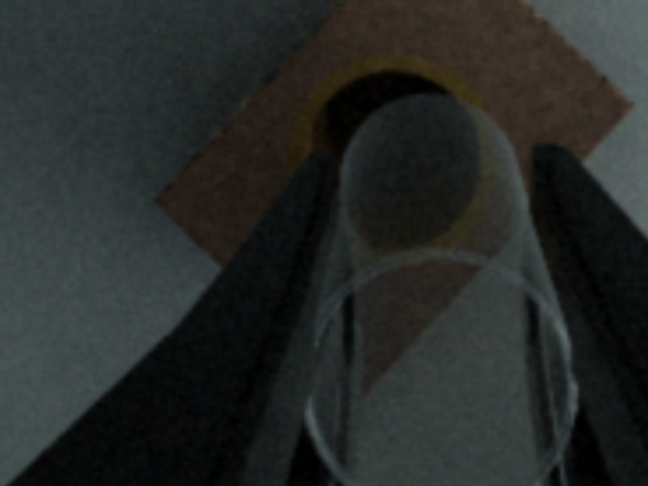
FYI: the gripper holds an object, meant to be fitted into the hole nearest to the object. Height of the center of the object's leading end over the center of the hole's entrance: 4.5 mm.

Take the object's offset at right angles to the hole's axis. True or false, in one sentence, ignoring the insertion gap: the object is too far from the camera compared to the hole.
True, it is too far from the camera.

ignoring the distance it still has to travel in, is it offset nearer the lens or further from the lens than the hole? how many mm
further from the lens, 1.4 mm

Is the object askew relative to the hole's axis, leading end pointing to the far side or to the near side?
Near side

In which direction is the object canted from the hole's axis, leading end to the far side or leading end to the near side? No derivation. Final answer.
Near side
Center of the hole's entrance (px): (392, 159)
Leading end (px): (429, 181)
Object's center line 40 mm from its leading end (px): (438, 385)
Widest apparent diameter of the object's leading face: 178 px
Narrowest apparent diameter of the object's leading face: 175 px
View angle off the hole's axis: 18°
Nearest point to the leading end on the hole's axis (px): (392, 170)
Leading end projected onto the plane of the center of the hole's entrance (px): (429, 170)
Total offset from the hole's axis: 5.2 mm
